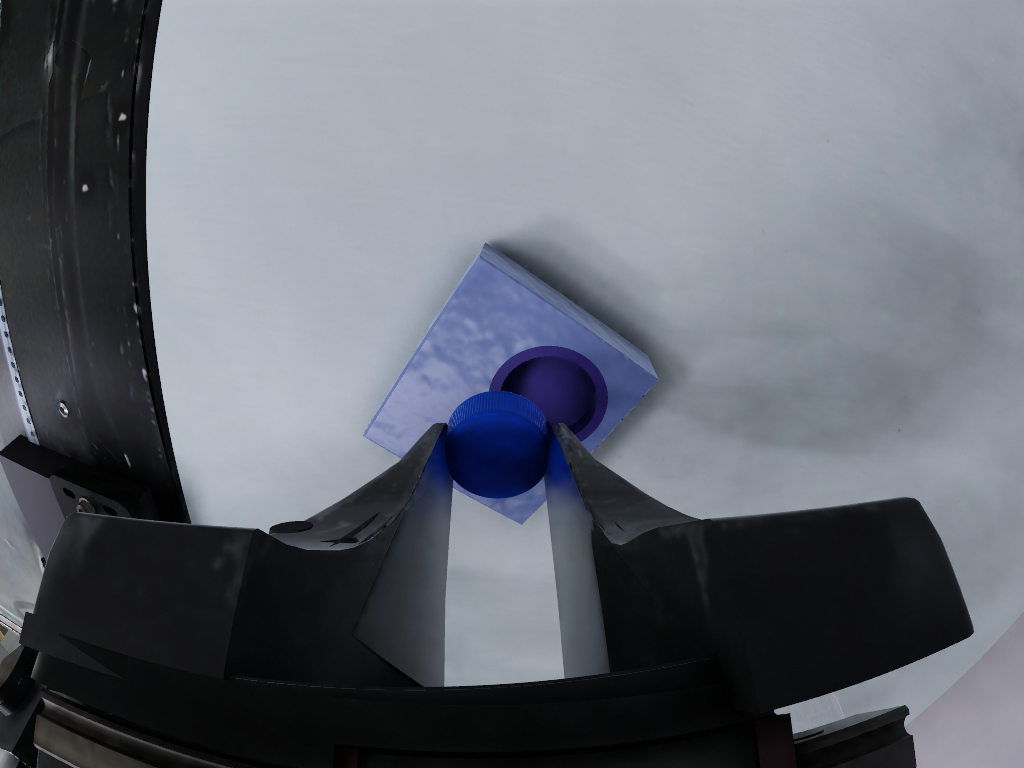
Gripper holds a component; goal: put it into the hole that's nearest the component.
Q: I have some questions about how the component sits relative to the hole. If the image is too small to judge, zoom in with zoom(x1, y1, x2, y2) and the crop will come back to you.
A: zoom(330, 240, 620, 530)
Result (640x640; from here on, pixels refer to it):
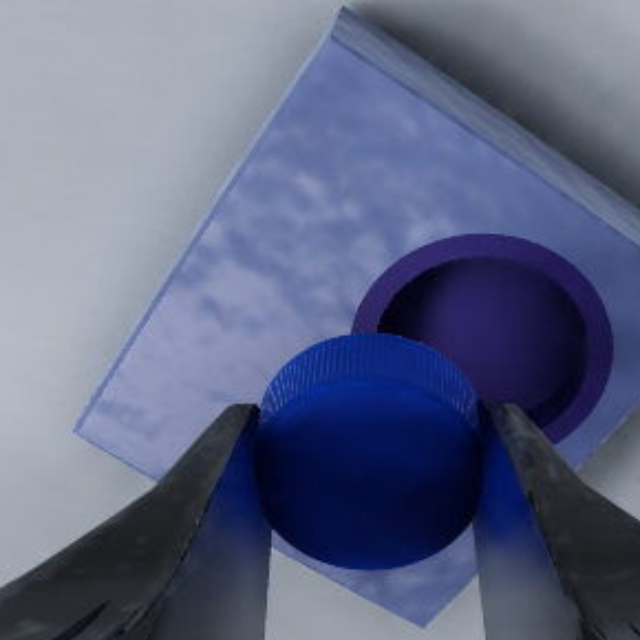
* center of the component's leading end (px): (369, 432)
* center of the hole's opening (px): (481, 355)
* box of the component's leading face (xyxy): [256, 331, 482, 522]
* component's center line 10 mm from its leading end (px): (369, 474)
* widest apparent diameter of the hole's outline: 216 px
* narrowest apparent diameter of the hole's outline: 188 px
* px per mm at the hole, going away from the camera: 5.7
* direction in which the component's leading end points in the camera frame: [-0.01, -0.45, 0.89]
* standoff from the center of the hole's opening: 23 mm
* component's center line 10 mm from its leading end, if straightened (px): (364, 474)
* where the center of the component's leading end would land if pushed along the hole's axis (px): (379, 349)
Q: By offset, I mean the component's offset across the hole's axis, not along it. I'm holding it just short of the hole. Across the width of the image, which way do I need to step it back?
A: To the right.
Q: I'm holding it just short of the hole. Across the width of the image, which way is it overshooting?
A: To the left.
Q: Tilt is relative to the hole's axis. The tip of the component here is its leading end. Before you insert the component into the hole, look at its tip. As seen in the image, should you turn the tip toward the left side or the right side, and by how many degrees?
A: The right side, 3 degrees
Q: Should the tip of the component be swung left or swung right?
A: It should be swung right.
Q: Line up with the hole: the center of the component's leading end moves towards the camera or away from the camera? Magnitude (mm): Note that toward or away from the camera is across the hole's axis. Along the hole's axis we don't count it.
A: 0 mm
